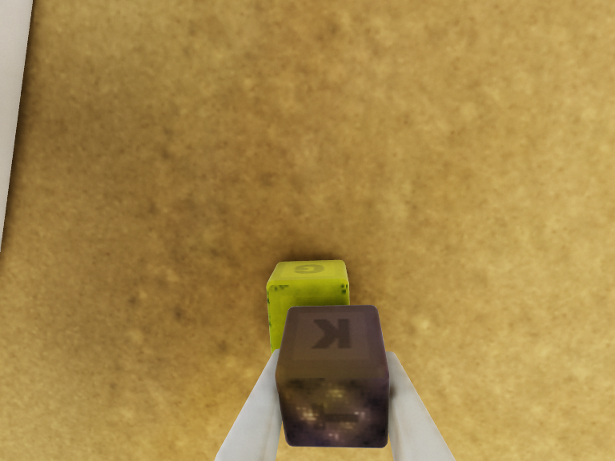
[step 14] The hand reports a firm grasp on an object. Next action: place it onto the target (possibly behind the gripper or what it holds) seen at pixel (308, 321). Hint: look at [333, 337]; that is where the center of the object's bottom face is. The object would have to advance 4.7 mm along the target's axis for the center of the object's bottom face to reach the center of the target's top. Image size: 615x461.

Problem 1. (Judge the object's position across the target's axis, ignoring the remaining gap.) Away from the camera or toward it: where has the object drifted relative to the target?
Away from it
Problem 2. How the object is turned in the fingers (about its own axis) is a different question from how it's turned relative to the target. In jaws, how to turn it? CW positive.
+3°
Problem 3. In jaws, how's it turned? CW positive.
-3°
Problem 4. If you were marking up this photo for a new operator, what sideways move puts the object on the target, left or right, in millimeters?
Left, 11 mm
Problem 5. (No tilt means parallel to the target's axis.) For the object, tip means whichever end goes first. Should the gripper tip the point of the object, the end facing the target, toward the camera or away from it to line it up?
Away from it
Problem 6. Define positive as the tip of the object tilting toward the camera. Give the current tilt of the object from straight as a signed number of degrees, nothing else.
15
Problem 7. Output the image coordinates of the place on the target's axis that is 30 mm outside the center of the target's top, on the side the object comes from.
[304, 358]
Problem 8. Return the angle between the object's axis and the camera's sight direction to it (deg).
42
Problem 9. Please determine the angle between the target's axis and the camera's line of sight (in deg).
25
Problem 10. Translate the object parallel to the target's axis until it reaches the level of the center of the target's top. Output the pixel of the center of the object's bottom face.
[333, 332]
